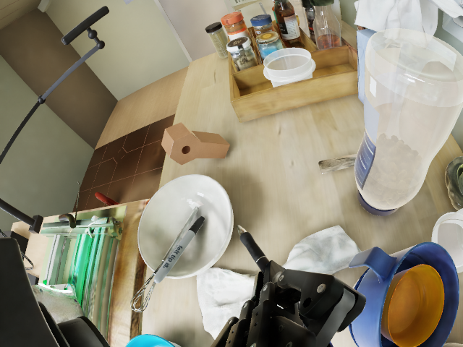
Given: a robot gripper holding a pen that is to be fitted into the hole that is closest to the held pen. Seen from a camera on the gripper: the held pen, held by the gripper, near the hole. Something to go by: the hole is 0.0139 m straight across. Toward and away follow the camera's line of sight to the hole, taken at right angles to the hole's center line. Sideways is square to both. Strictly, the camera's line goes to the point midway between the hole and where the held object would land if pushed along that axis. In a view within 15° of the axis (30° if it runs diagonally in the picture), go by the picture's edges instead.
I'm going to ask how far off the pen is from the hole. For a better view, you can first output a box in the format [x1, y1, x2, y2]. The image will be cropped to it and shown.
[120, 110, 290, 280]
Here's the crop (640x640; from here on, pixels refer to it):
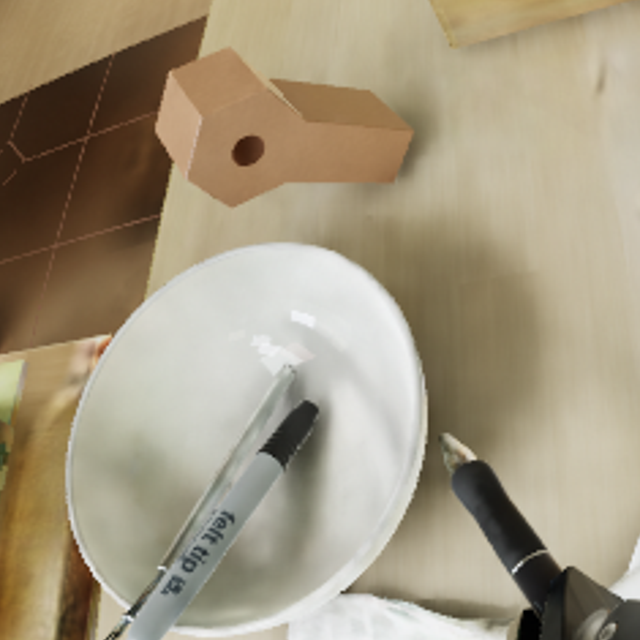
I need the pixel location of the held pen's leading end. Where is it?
(443, 435)
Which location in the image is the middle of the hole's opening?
(248, 150)
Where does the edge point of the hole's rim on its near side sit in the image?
(240, 139)
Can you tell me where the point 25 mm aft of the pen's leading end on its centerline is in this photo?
(488, 502)
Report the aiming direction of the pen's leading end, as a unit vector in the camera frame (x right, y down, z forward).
[-0.45, -0.56, 0.70]
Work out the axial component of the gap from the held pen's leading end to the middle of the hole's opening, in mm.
147 mm
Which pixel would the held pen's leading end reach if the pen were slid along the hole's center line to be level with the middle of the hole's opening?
(236, 165)
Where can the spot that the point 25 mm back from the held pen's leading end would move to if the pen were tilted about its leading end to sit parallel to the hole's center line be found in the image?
(495, 501)
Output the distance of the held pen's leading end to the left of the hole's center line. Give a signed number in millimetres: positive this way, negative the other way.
7
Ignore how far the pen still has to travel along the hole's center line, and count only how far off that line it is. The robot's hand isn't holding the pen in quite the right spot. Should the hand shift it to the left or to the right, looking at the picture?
It should shift it to the right.
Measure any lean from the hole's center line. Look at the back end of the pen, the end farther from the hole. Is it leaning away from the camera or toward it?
Toward it
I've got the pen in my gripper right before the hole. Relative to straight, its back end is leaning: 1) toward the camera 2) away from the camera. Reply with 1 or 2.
1
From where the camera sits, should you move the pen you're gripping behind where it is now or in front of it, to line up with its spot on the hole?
In front
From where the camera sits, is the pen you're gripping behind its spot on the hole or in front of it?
Behind
